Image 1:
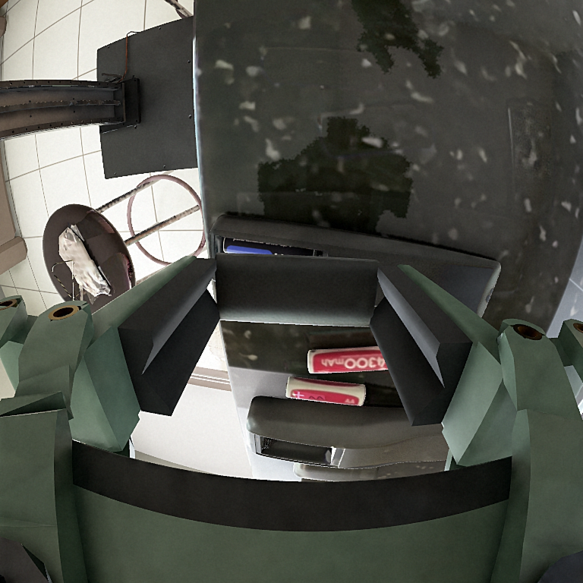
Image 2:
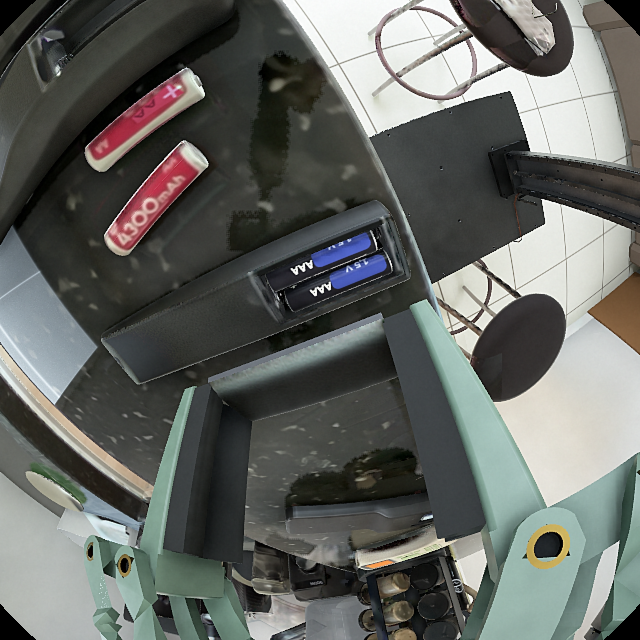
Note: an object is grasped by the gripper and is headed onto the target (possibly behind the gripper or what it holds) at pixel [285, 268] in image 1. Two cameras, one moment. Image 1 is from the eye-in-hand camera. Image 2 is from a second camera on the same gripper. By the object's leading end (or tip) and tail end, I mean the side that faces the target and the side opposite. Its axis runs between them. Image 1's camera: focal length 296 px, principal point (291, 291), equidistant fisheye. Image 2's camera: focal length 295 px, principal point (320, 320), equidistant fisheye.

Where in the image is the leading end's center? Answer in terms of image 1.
(296, 290)
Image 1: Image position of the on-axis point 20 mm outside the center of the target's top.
(277, 288)
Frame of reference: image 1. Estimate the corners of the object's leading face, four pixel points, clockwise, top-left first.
(217, 252), (378, 259), (368, 325), (220, 318)
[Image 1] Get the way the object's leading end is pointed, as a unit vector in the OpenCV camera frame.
[0.03, -0.37, 0.93]
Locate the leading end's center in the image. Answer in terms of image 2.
(305, 375)
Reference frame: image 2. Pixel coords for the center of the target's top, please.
(311, 284)
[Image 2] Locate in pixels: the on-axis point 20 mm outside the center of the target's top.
(315, 309)
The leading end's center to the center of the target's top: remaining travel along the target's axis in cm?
3.63 cm
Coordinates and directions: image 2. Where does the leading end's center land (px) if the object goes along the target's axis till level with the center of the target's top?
(300, 315)
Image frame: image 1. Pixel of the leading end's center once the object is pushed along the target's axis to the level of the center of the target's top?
(307, 250)
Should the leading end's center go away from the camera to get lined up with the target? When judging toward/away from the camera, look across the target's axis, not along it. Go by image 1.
yes
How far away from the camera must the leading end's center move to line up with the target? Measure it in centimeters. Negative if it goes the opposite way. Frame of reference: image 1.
+1.17
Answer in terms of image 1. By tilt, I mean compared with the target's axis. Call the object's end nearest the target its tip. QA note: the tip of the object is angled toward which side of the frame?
Left
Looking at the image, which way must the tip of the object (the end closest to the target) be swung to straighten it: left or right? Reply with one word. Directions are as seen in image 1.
right
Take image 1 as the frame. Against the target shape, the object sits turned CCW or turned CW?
CCW
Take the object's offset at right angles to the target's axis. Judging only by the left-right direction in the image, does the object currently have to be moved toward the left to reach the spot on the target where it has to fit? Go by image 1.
Yes
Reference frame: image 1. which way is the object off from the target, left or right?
right
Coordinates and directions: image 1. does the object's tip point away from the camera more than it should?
yes
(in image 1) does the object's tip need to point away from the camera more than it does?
no
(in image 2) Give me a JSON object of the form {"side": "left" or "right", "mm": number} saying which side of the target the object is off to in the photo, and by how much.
{"side": "left", "mm": 5.5}
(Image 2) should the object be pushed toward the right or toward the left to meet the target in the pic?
toward the right
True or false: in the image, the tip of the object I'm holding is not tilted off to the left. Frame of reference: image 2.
True
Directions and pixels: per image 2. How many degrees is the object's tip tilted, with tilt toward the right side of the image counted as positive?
3°
